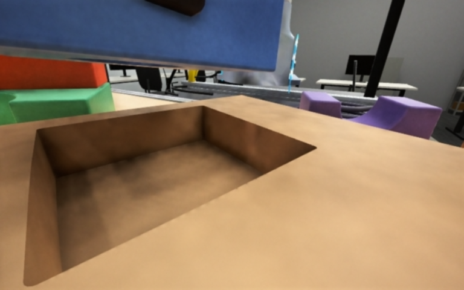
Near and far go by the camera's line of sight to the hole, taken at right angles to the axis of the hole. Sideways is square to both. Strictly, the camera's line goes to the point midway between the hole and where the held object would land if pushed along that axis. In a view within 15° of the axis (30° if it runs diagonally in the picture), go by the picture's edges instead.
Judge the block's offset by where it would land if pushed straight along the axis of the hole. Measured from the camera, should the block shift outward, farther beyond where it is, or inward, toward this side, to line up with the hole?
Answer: Inward

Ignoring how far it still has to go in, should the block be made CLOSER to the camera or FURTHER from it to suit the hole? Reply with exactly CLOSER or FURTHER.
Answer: CLOSER

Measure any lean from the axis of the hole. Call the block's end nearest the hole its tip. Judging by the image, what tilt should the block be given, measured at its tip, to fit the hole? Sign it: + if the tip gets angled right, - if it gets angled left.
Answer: 4°

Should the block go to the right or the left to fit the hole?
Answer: It should go to the right.

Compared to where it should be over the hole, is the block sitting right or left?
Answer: left

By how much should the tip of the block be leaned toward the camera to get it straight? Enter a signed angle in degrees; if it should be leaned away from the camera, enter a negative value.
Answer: -5°
